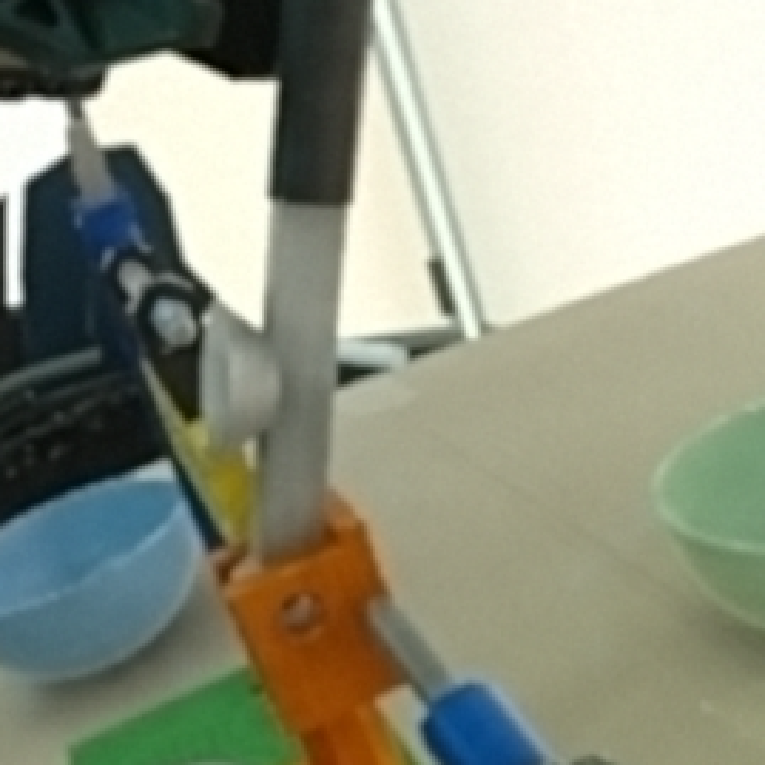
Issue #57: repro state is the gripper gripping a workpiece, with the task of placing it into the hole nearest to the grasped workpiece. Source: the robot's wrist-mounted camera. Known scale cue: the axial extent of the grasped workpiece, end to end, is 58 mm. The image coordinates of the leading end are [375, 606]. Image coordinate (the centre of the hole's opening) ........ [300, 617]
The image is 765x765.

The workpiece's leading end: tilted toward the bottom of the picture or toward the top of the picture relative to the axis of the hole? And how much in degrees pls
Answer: 19° up

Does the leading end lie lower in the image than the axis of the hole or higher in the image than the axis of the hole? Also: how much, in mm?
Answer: 0.8 mm higher

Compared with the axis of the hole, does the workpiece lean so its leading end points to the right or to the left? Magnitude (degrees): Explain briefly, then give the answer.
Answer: Leading end at [375, 606]
30 mm back along its center line: [478, 742]
If it were straight, that would be at [444, 692]
The difference has a component of 36.3 px to the right
At about 7.34 px/mm, that's 36.3 / 7.34 = 4.9 mm
Its tail end leans asin(4.9 / 30) = 9° that way, so its leading end points to the left
Answer: 9° left
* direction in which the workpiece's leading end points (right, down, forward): [-0.56, -0.60, 0.56]
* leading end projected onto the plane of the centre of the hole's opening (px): [369, 599]
